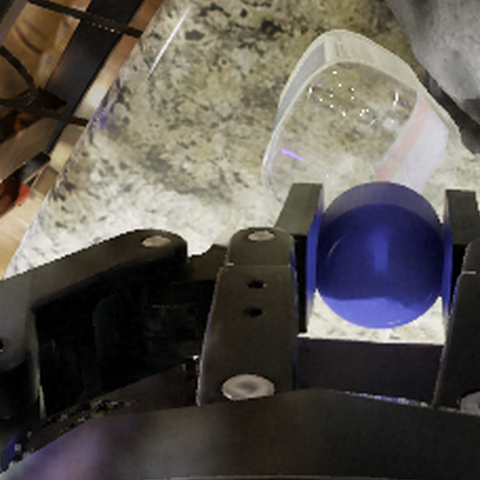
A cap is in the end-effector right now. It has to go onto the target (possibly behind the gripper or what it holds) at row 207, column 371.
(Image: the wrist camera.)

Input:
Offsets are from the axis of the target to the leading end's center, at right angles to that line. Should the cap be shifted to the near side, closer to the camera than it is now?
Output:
No

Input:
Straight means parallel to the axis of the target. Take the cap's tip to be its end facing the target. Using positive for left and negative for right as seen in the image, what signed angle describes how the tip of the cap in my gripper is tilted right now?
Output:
-5°

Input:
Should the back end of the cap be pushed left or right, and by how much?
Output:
Right, 5°

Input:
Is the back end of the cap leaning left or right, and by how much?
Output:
Left, 5°
